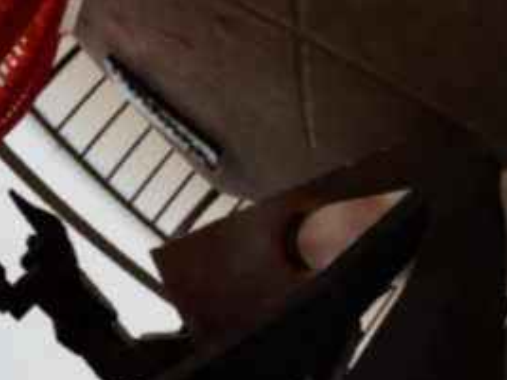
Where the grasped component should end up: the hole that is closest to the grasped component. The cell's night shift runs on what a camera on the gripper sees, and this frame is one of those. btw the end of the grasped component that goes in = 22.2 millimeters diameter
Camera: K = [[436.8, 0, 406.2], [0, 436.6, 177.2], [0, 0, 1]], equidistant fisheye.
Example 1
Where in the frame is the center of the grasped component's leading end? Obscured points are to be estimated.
(323, 240)
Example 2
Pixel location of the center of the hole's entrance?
(315, 240)
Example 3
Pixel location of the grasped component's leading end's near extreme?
(296, 241)
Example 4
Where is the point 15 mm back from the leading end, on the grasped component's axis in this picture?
(347, 240)
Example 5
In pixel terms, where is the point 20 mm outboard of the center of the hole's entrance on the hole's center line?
(340, 239)
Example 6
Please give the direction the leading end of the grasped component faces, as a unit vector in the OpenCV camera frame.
[-0.61, 0.13, 0.78]
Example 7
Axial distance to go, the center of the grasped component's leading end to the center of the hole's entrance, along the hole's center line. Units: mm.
2.7 mm
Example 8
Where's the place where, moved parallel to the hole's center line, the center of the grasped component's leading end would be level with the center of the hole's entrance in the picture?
(320, 240)
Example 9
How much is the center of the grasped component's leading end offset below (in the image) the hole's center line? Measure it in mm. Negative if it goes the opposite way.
+0.2
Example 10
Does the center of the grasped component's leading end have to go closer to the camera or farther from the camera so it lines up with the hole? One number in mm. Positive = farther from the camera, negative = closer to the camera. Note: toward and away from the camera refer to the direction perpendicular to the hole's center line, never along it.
-1.7
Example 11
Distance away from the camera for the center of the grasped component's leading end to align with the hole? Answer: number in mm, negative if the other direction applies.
-1.7
